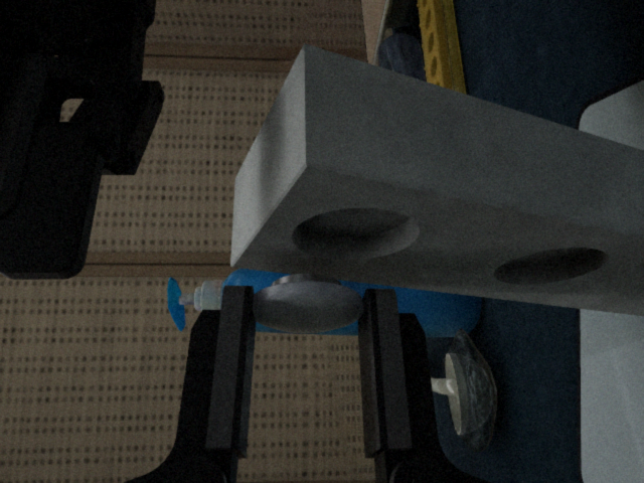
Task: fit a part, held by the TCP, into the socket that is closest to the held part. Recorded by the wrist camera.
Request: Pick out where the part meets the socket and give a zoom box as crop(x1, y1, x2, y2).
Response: crop(110, 60, 480, 430)
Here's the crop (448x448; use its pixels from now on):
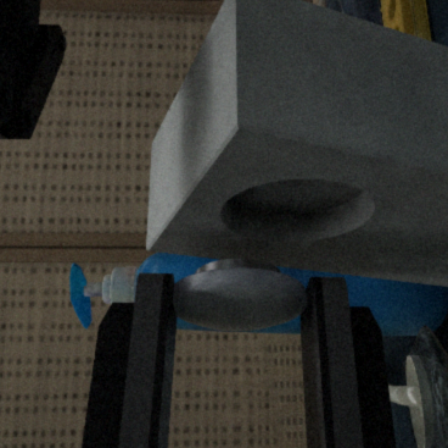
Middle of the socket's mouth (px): [297, 214]
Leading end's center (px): [238, 275]
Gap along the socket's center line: 6.7 mm
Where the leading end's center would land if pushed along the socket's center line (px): [237, 247]
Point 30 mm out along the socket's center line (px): [305, 368]
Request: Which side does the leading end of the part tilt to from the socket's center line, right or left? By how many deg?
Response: 0°
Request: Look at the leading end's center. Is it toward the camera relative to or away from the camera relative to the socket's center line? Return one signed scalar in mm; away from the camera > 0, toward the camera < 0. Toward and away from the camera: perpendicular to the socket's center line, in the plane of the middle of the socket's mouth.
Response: 17.5
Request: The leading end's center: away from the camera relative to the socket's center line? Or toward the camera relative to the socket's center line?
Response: Away
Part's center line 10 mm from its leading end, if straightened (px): [238, 319]
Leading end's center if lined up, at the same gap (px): [298, 245]
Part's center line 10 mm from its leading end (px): [238, 319]
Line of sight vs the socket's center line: 66°
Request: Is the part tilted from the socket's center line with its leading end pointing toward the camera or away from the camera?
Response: Away
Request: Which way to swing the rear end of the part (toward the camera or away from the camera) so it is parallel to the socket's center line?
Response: Away
